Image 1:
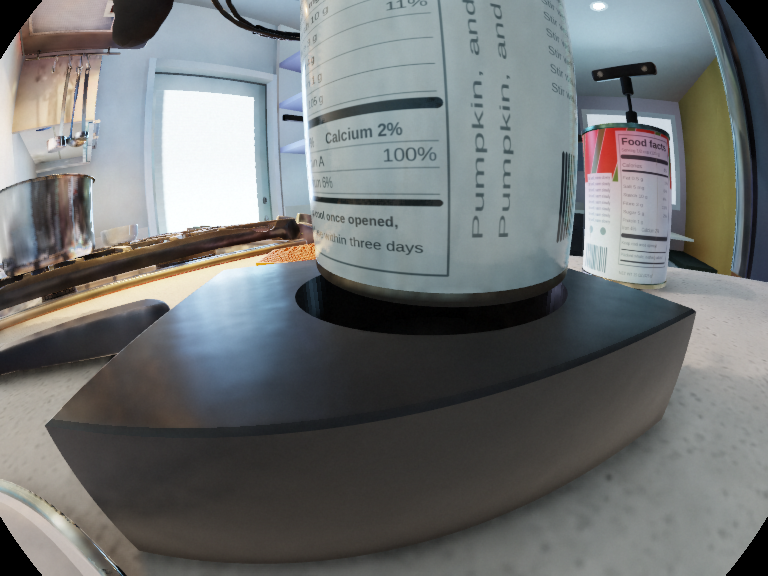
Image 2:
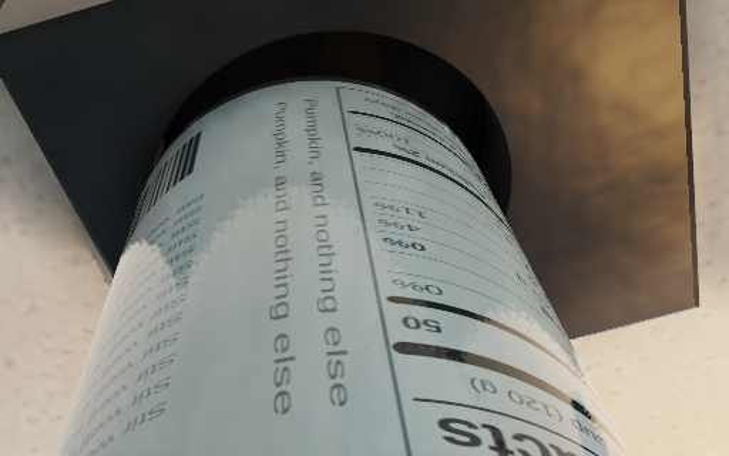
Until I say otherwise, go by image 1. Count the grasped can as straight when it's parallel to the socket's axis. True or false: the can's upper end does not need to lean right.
true
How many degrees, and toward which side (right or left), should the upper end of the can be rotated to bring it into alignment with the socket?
2° to the left
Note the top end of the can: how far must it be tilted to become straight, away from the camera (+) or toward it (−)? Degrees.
8°
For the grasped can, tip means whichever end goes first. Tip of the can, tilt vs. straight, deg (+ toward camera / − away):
-8°
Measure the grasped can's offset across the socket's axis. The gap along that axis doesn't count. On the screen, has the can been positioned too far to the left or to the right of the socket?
It has been positioned too far to the right.
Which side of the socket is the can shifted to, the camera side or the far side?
The far side, 8 mm.
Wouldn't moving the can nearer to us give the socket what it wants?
Yes
